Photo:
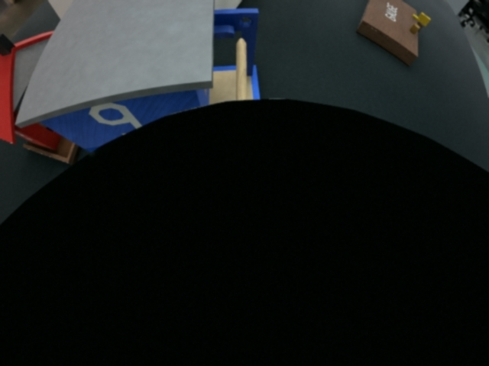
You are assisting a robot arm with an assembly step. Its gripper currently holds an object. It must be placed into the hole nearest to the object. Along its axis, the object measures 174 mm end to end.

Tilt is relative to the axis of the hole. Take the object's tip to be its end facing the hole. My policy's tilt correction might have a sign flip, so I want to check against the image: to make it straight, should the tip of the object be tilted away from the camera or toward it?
The tip should be tilted away from the camera.

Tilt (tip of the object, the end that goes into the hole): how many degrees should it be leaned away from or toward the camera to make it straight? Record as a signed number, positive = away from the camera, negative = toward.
10°

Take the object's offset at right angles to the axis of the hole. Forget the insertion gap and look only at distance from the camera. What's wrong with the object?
Too close to the camera.

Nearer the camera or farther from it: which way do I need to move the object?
Farther from it.

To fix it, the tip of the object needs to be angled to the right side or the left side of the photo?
It needs to be angled to the left side.

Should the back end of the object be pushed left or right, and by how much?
Right, 4°

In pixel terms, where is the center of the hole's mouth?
(246, 22)

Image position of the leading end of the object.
(241, 39)

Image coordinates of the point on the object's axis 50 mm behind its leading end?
(241, 90)

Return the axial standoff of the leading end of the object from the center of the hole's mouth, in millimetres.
27 mm

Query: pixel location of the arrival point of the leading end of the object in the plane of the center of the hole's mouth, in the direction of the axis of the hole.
(239, 20)

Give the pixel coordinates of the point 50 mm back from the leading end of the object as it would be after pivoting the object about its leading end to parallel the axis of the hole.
(245, 84)

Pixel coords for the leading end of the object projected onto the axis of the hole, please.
(248, 40)
